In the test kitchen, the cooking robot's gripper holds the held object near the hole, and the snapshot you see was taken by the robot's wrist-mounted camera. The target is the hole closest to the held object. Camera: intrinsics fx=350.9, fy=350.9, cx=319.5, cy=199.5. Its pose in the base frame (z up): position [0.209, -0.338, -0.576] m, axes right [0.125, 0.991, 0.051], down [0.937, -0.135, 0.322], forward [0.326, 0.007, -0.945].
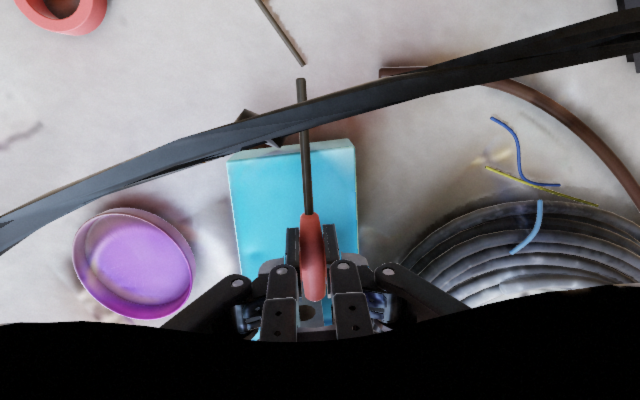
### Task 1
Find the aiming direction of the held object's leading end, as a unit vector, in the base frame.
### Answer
[1.00, -0.07, 0.01]
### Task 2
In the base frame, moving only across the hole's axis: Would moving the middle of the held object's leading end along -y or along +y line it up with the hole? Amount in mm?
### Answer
8 mm -y
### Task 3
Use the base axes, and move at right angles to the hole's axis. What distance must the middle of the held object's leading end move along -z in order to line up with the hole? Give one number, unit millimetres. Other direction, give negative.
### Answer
+3
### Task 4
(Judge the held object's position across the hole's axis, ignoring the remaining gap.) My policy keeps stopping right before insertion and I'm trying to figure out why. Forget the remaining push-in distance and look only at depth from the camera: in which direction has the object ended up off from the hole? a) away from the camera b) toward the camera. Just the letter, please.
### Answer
b
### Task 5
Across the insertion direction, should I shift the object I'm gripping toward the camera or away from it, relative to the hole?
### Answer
I should shift it away from the camera.
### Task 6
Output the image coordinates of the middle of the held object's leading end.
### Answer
[315, 297]
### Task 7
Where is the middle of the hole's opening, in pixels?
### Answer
[302, 312]
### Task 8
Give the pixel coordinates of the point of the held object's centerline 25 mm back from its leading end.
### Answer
[312, 258]
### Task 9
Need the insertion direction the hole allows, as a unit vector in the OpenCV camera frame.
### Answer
[0.06, 0.94, 0.32]
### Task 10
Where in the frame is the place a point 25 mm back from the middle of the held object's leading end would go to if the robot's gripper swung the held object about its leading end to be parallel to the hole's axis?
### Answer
[312, 258]
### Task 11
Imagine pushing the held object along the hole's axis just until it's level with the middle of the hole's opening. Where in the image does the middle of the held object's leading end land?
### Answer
[316, 314]
